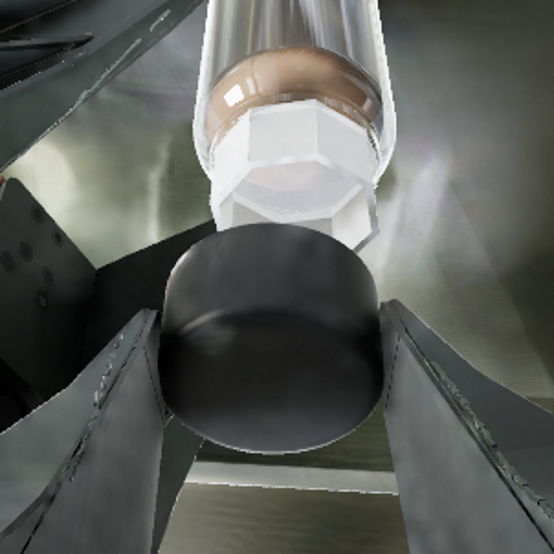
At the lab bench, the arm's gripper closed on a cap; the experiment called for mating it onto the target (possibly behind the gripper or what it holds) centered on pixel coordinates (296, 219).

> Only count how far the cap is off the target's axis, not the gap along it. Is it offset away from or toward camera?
Away
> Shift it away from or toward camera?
Toward
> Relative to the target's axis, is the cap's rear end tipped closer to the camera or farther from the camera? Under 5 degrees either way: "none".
none
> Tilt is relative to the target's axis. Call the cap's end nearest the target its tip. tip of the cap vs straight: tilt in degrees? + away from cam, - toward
+3°
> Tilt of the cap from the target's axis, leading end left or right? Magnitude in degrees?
0 degrees
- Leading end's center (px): [271, 300]
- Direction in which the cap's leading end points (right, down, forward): [0.05, -0.61, 0.79]
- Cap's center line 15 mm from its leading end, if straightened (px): [270, 371]
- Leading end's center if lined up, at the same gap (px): [297, 274]
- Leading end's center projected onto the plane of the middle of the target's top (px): [271, 245]
